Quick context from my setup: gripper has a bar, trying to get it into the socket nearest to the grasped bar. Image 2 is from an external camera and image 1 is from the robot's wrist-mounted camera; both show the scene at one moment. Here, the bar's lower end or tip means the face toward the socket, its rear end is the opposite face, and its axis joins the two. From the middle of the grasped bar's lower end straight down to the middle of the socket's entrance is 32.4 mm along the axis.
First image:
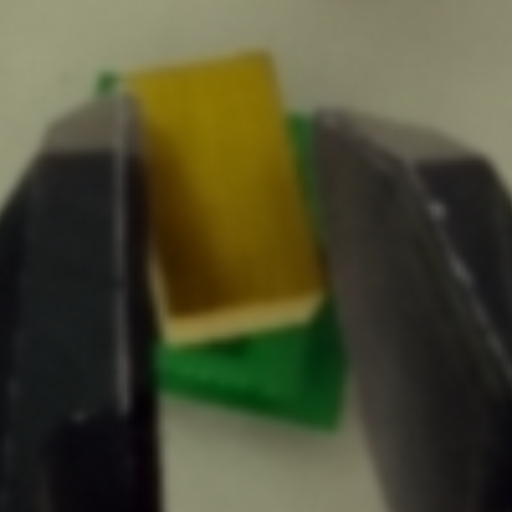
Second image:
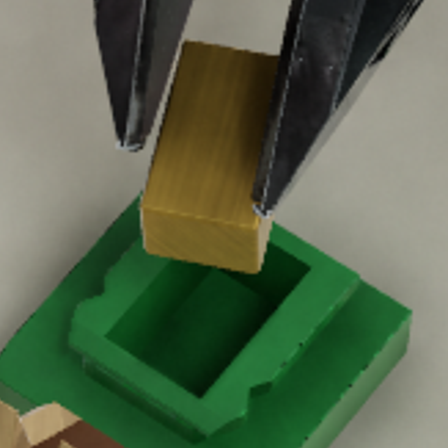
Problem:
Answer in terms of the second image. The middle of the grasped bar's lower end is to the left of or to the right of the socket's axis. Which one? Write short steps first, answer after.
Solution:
Lower end at (222, 180), socket at (208, 302)
Gap along the axis ≈ 32.4 mm
Pushed straight in, it lands at (219, 305)
Its miss has a component of 11.2 px right
Scale that way ≈ 6.9 px/mm
Offset = 11.2 / 6.9 = 1.6 mm
Answer: Right
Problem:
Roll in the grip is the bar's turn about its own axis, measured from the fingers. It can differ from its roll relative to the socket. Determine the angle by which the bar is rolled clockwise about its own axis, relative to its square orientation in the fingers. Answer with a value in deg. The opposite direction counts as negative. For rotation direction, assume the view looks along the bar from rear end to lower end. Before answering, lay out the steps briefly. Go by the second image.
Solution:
Across its lower end, its midline runs from (165, 169) to (280, 191)
Square in the fingers, that would run from (167, 162) to (278, 198)
So it's rolled about 8° counterclockwise
Answer: -8
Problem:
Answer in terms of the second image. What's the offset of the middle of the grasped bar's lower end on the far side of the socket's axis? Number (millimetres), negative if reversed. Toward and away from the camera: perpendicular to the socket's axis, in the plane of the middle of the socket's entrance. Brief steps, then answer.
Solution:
Lower end at (222, 180), socket at (208, 302)
Gap along the axis ≈ 32.4 mm
Pushed straight in, it lands at (219, 305)
Its miss has a component of 2.7 px to the near side
Scale that way ≈ 5.92 px/mm
Offset = 2.7 / 5.92 = 0.5 mm
Answer: -0.5
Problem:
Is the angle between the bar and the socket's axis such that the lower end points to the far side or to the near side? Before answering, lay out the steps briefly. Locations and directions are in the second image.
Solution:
Lower end at (222, 180)
10 mm back along its center line: (220, 146)
If it were straight, that would be at (223, 138)
The difference has a component of 7.8 px to the near side
At about 6.3 px/mm, that's 7.8 / 6.3 = 1.2 mm
Its rear end leans asin(1.2 / 10) = 7° that way, so its lower end points to the far side
Answer: Far side
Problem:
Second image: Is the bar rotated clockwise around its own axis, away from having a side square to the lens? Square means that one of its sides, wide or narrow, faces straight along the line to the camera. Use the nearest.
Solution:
Yes
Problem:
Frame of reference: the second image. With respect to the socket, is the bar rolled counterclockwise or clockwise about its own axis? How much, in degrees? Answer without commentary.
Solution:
23 deg counterclockwise
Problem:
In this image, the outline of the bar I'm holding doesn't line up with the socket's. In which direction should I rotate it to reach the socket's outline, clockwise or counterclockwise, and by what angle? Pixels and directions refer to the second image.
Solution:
Clockwise, 23°.
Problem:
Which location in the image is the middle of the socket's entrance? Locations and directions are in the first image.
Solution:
(213, 250)
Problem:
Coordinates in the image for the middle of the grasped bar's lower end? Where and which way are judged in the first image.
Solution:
(214, 217)
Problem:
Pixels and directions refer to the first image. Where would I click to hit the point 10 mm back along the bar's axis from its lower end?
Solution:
(219, 190)
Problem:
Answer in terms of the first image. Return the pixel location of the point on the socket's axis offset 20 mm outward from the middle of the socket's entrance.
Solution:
(222, 230)
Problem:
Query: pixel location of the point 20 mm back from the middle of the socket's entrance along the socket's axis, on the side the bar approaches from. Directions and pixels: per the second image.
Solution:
(209, 227)
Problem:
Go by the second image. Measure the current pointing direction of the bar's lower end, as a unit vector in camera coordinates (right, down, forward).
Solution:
[0.12, 0.35, 0.93]
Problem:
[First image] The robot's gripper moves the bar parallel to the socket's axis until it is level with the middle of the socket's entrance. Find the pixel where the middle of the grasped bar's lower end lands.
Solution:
(201, 251)
